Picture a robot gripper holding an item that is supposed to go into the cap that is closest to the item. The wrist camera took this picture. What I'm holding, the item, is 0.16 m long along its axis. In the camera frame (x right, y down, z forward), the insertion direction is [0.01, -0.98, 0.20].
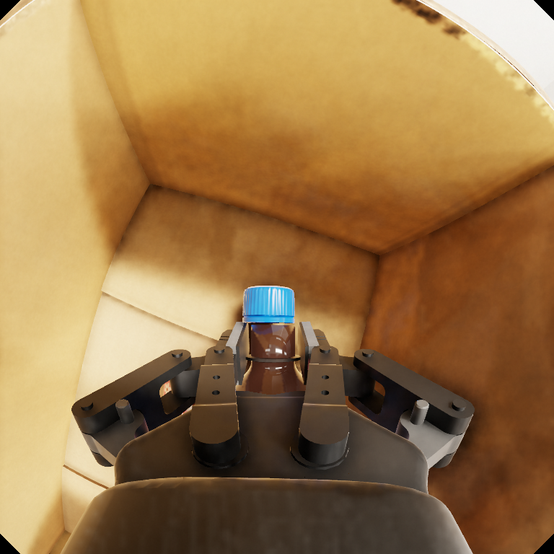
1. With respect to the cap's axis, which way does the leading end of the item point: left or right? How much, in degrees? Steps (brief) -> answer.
Leading end at [273, 325]
30 mm back along its center line: [273, 376]
If it were straight, that would be at [272, 376]
The difference has a component of 0.4 px right
At about 1.74 px/mm, that's 0.4 / 1.74 = 0.2 mm
Its rear end leans asin(0.2 / 30) = 0° that way
Final answer: 0 deg
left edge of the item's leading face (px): [251, 325]
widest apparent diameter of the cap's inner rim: 45 px
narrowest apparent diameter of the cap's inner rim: 1 px
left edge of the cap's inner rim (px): [246, 322]
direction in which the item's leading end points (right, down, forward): [0.00, -0.98, 0.20]
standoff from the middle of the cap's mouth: 1.3 mm
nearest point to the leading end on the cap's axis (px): [268, 325]
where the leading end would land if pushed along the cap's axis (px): [273, 322]
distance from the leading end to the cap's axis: 2.7 mm
